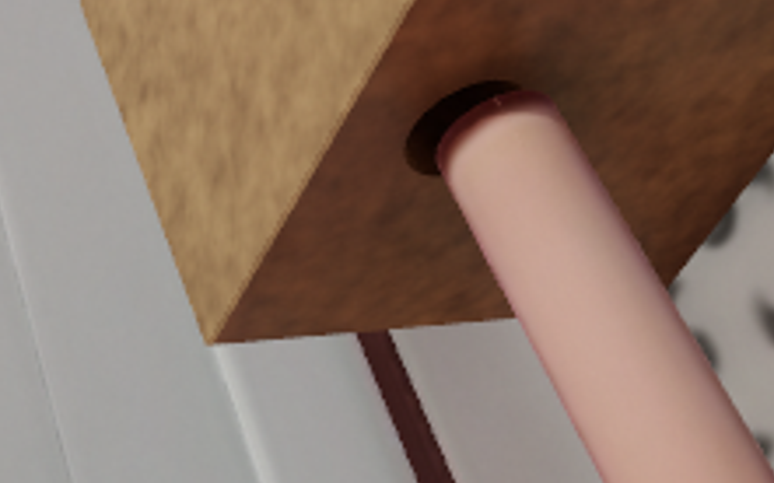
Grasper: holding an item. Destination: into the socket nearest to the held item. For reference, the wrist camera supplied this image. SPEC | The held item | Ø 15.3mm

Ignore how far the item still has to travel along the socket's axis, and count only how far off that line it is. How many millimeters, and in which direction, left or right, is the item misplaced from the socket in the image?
2.6 mm, right
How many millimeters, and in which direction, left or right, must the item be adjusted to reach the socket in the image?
2.6 mm, left
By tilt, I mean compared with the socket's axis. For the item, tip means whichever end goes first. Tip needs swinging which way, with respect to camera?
Away from the camera.
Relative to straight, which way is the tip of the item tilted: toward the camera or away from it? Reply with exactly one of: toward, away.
toward
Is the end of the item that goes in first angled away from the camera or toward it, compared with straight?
toward
